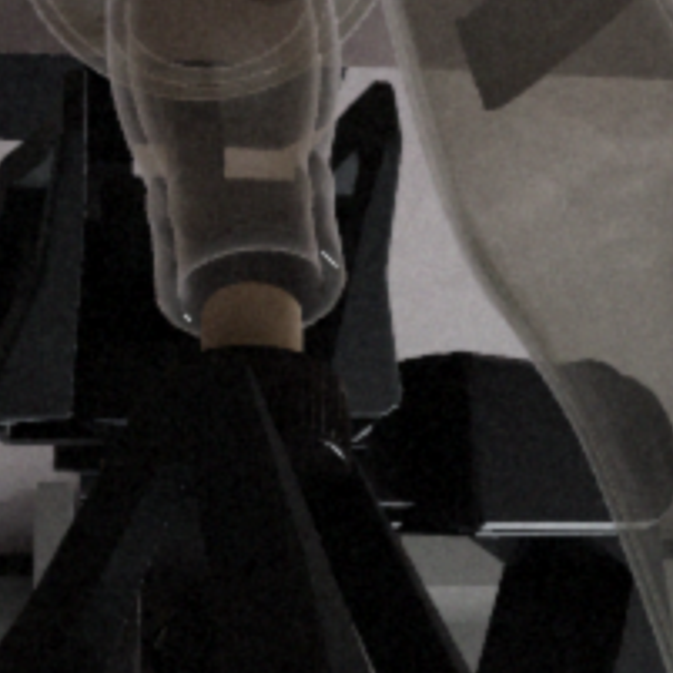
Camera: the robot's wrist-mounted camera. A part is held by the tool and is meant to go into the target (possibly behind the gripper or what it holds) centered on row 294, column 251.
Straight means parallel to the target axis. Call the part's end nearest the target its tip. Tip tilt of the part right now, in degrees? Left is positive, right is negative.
-6°
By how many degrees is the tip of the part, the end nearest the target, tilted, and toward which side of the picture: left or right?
6° to the right
